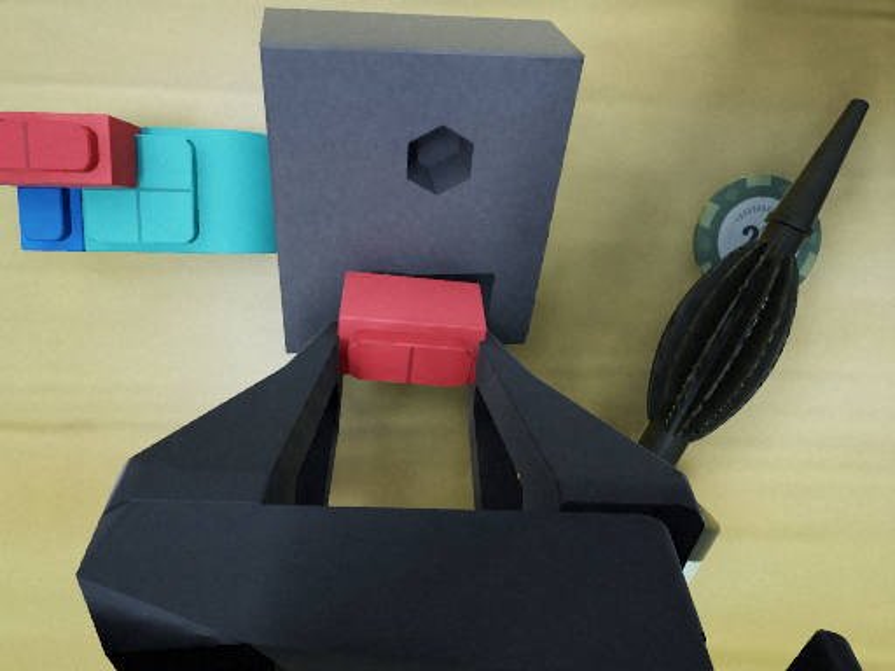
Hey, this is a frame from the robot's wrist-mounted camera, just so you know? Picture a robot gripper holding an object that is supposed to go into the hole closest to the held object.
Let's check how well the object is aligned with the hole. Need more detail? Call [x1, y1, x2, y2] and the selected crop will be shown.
[190, 110, 540, 460]
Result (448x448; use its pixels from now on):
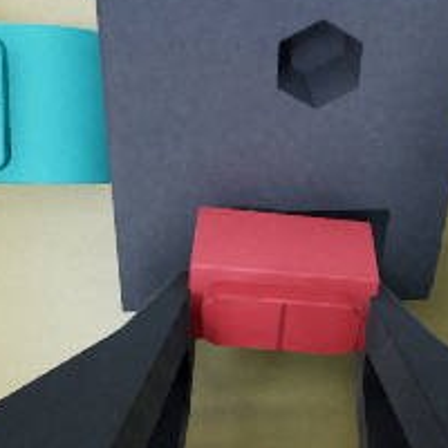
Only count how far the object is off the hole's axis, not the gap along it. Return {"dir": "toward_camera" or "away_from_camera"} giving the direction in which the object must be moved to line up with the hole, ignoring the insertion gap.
{"dir": "away_from_camera"}
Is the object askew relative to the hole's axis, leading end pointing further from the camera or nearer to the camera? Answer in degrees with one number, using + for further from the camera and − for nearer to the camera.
6
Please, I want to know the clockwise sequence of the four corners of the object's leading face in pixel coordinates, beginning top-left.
[199, 206], [371, 222], [358, 290], [195, 276]
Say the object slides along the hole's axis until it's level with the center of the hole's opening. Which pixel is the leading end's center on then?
[278, 232]
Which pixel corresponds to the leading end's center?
[281, 250]
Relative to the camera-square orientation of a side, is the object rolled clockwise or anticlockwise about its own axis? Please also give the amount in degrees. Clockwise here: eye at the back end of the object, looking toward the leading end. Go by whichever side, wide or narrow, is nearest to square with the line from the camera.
6° clockwise
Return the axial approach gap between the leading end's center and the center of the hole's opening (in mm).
5.8
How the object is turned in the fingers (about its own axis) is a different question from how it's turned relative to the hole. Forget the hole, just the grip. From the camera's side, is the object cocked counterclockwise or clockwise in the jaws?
clockwise
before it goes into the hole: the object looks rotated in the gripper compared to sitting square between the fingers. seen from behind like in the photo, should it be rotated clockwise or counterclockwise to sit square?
counterclockwise
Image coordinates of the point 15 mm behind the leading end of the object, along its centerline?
[281, 296]
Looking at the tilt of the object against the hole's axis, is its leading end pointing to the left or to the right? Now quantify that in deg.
6° right
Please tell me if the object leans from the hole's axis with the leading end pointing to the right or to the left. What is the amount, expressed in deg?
6° right
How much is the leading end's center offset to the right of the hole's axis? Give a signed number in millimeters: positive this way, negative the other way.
-4.5
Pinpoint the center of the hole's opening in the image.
[304, 245]
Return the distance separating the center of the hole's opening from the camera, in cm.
17.2 cm
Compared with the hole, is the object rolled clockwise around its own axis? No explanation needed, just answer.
Yes
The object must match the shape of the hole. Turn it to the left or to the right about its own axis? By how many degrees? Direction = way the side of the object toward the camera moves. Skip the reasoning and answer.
3° left
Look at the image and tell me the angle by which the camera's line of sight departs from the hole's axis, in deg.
38
